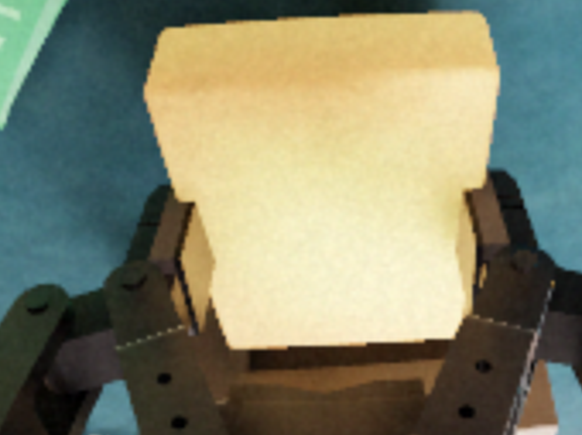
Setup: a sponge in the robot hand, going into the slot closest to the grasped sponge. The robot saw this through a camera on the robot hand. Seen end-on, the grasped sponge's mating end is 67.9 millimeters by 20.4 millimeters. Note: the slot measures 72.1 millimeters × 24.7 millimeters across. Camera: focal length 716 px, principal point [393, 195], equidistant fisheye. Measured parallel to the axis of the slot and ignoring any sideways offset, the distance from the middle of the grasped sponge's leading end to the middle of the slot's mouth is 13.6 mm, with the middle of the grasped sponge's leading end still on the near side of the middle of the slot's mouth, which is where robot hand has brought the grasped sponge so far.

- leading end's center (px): [343, 316]
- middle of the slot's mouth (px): [343, 331]
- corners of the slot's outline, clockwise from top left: [231, 304], [453, 289], [463, 357], [228, 372]
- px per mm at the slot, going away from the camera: 2.8
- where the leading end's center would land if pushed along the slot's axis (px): [345, 337]

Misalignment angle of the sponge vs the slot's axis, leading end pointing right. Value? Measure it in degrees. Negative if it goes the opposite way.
0

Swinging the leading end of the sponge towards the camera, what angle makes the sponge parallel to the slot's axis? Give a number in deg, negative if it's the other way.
0

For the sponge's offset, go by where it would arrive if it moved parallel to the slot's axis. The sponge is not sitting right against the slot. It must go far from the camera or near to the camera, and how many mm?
Far from the camera, by 2.4 mm.

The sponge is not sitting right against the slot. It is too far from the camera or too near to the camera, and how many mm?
Too near to the camera, by 2.4 mm.

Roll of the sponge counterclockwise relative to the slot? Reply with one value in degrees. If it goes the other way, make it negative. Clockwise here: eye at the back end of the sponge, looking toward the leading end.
-1
